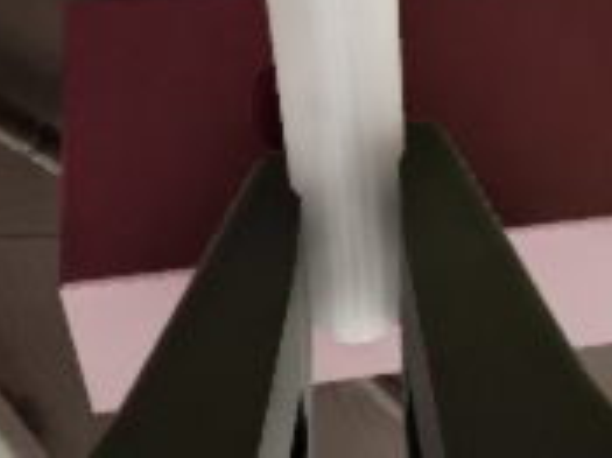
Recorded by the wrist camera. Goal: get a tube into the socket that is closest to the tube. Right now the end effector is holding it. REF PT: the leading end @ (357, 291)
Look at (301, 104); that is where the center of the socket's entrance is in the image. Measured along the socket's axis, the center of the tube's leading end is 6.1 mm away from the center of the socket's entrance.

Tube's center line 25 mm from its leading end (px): (339, 77)
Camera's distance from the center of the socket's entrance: 13.0 cm
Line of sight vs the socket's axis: 26°
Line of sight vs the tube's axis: 30°
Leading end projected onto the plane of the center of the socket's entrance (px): (354, 321)
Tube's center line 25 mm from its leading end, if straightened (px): (373, 136)
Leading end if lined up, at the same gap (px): (302, 69)

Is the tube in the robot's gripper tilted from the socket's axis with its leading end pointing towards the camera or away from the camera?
Towards

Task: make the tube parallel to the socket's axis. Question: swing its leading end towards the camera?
No

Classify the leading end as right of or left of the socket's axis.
Right

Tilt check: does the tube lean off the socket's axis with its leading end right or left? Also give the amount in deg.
Right, 5°

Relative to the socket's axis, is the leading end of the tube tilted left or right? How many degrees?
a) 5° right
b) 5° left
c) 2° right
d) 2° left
a

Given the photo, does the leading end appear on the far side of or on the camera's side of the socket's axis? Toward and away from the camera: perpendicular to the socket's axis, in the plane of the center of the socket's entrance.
Camera's side
